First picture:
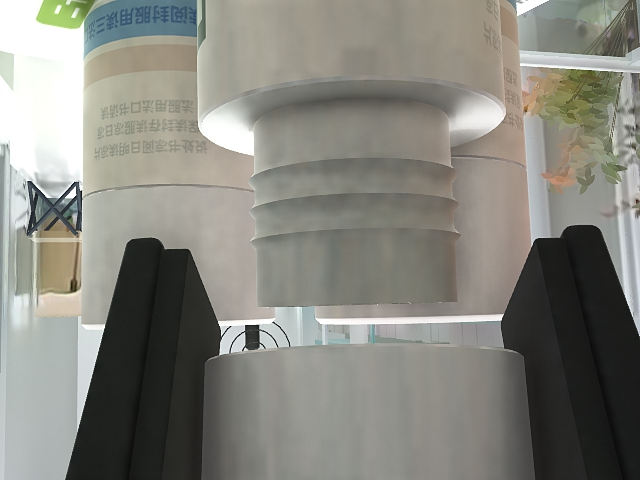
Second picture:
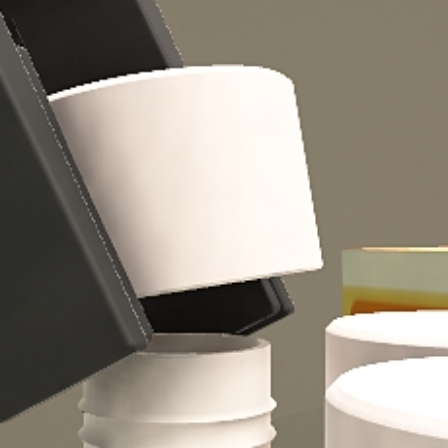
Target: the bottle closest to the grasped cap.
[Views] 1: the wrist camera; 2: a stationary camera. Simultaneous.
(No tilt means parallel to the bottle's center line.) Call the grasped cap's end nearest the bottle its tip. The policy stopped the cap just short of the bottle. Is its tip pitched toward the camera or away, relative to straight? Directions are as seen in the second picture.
Its tip is pitched toward the camera.
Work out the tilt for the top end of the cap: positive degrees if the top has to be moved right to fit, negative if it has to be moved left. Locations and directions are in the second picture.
+9°
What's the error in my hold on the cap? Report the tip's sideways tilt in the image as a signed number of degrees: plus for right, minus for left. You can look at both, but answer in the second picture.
9°
